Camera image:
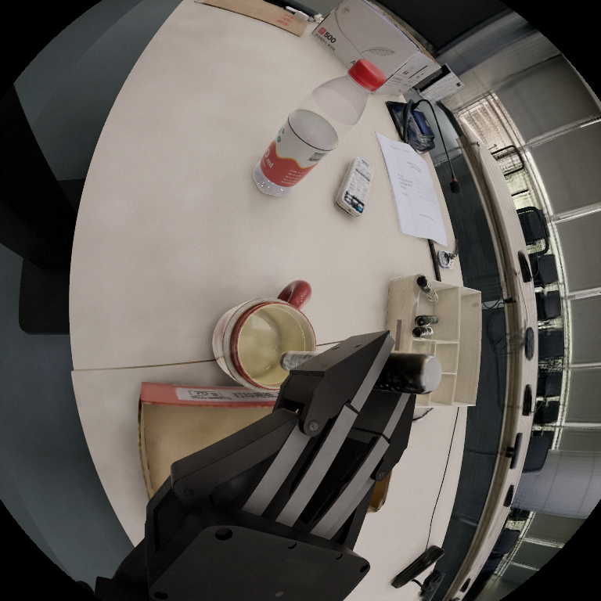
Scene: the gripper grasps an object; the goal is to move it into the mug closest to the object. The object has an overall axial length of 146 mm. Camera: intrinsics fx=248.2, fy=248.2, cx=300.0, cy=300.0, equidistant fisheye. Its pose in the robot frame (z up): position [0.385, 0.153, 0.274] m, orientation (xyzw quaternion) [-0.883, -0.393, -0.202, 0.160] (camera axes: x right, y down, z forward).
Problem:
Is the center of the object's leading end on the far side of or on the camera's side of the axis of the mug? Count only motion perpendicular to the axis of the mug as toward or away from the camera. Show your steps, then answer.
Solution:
Leading end at (285, 360), mug at (279, 346)
Gap along the axis ≈ 2.5 mm
Pushed straight in, it lands at (284, 360)
Its miss has a component of 7.4 px away from the camera
Scale that way ≈ 1.03 px/mm
Offset = 7.4 / 1.03 = 7.2 mm
=> far side
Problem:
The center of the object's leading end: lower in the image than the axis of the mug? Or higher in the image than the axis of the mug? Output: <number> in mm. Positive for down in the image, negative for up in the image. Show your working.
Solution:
Leading end at (285, 360), mug at (279, 346)
Gap along the axis ≈ 2.5 mm
Pushed straight in, it lands at (284, 360)
Its miss has a component of 12.7 px down in the image
Scale that way ≈ 1.13 px/mm
Offset = 12.7 / 1.13 = 11.2 mm
=> 11.2
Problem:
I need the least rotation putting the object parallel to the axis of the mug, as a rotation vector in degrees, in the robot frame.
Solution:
[0, 4, 0]
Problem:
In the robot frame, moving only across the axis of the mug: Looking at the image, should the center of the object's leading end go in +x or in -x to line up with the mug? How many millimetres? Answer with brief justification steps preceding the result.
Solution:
Move down in the image ≈ -11.2 mm, along [0.59, -0.81, 0.00]
Move away from the camera ≈ -7.2 mm, along [0.81, 0.59, 0.00]
x: -11.2 × 0.59 + -7.2 × 0.81 = -12.4 mm
=> -x, 12.4 mm
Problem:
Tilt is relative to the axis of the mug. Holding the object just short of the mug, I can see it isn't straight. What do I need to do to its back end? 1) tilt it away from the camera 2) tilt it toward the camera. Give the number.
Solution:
1
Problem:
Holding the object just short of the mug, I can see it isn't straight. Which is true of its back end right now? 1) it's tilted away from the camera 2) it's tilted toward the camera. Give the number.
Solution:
2
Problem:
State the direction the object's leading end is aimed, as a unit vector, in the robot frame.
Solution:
[0.06, 0.01, -1.00]
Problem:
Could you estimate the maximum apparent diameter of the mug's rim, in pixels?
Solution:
83 px
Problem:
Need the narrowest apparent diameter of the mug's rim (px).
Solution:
75 px
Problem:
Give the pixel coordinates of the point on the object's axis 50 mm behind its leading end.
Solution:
(313, 364)
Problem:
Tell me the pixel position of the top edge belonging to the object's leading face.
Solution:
(286, 352)
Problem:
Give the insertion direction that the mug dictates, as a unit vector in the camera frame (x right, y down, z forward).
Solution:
[-0.48, 0.12, 0.87]
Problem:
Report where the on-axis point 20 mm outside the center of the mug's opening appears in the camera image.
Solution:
(289, 347)
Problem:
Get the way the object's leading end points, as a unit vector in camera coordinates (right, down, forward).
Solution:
[-0.44, 0.17, 0.88]
